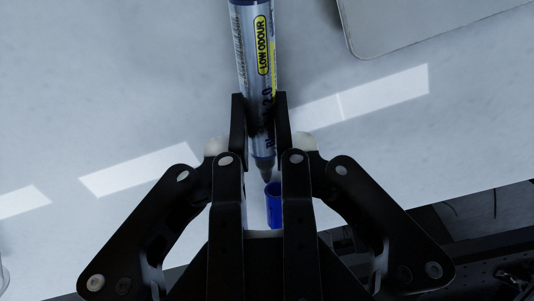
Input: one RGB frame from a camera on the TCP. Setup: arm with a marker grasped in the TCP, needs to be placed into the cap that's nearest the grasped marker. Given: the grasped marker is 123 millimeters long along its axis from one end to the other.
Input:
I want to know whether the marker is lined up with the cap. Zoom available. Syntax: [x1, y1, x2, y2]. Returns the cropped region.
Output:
[220, 150, 320, 250]
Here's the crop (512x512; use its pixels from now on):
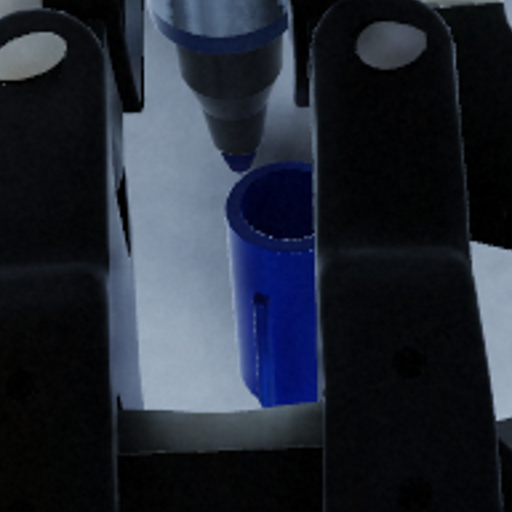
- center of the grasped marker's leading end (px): [240, 170]
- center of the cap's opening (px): [289, 203]
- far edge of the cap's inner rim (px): [287, 169]
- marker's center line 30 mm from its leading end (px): [226, 6]
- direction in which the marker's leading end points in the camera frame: [0.06, 0.72, 0.69]
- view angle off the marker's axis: 39.8 degrees
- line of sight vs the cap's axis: 46.1 degrees
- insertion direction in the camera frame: [0.04, 0.80, 0.59]
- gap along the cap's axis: 9.3 mm
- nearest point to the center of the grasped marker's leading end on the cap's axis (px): [288, 152]
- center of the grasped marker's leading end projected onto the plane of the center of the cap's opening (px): [243, 221]
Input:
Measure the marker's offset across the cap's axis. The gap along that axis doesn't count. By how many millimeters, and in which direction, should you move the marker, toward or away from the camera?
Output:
3.0 mm away from the camera
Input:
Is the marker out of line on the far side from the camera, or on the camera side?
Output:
On the camera side, 3.0 mm.
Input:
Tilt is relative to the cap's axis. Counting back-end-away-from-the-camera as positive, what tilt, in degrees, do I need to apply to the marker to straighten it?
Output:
7.7 degrees
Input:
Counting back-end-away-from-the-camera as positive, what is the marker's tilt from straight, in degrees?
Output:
-7.7 degrees
